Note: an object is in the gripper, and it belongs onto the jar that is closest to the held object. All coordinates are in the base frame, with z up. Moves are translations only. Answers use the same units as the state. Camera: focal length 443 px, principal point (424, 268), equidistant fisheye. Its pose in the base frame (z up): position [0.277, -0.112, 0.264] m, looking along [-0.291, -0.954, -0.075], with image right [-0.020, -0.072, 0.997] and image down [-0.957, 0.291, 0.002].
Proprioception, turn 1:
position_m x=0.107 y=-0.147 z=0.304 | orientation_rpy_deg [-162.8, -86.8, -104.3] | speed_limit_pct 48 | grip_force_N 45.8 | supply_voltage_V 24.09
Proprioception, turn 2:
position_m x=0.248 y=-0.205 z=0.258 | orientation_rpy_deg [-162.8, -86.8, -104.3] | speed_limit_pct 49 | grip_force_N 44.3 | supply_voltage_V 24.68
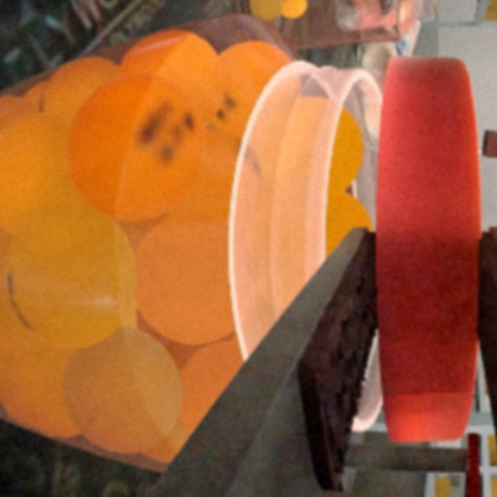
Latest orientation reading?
[-162.8, -86.8, -104.3]
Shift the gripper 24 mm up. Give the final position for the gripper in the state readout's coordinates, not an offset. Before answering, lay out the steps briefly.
Now at x=0.248 y=-0.205 z=0.258
Move by x=0.000 y=0.000 z=0.024
x: 0.248 + 0.000 = 0.248
y: -0.205 + 0.000 = -0.205
z: 0.258 + 0.024 = 0.282
Answer: x=0.248 y=-0.205 z=0.282
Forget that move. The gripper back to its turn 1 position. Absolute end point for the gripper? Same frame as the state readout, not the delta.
x=0.107 y=-0.147 z=0.304
